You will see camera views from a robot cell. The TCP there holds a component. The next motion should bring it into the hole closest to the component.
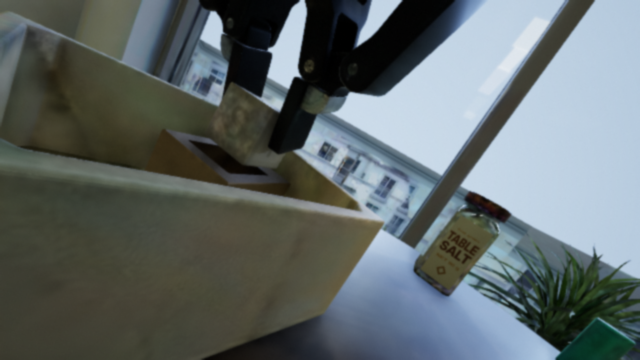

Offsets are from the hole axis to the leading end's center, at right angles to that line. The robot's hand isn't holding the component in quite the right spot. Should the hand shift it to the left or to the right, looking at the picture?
It should shift it to the left.
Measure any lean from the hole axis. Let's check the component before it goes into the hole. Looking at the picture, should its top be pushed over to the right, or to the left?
Left
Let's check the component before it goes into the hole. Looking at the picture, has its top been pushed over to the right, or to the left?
Right
